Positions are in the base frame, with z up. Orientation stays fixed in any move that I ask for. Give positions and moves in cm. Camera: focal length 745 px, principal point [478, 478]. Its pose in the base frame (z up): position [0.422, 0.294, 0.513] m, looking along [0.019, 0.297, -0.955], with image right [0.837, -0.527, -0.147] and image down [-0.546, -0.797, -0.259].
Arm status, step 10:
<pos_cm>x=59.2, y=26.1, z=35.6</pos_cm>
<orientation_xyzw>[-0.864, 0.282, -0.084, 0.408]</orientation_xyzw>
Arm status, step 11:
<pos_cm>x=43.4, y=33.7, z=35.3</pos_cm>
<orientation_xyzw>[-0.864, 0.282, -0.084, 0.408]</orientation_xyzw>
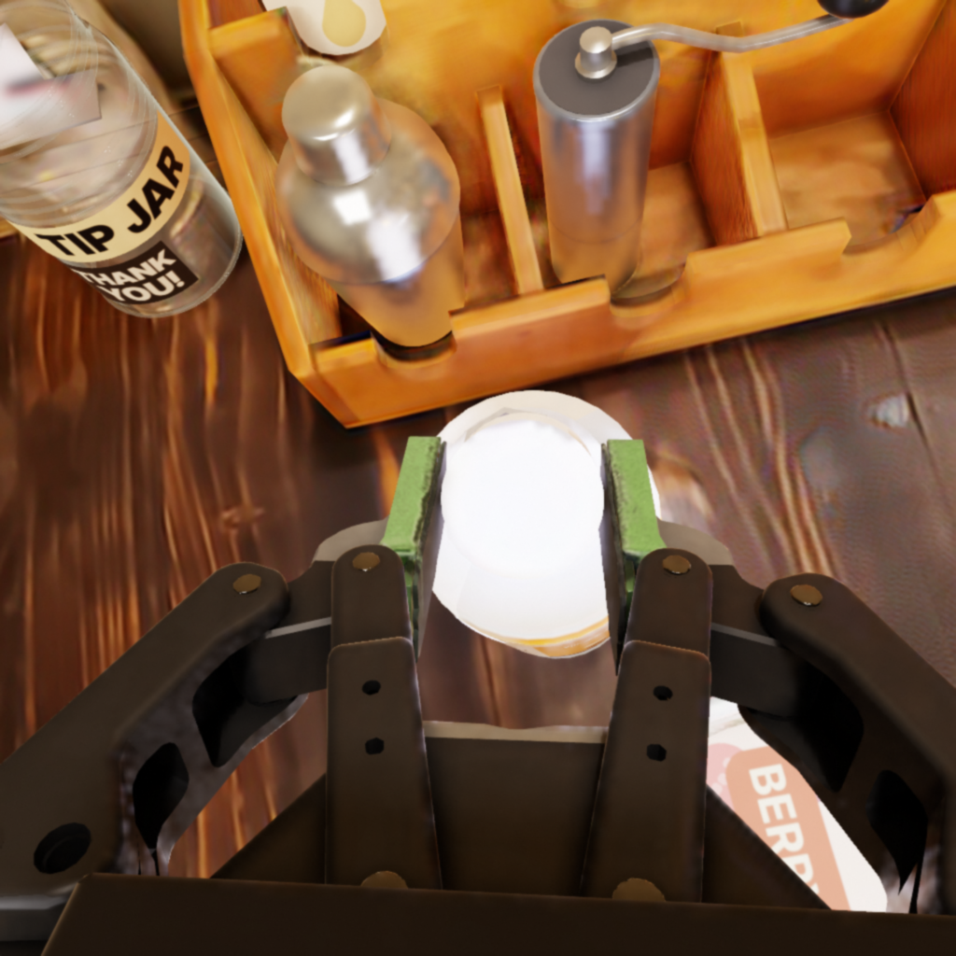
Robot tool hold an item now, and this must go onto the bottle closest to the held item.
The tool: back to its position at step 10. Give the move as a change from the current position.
x=15.8, y=-7.6, z=0.3
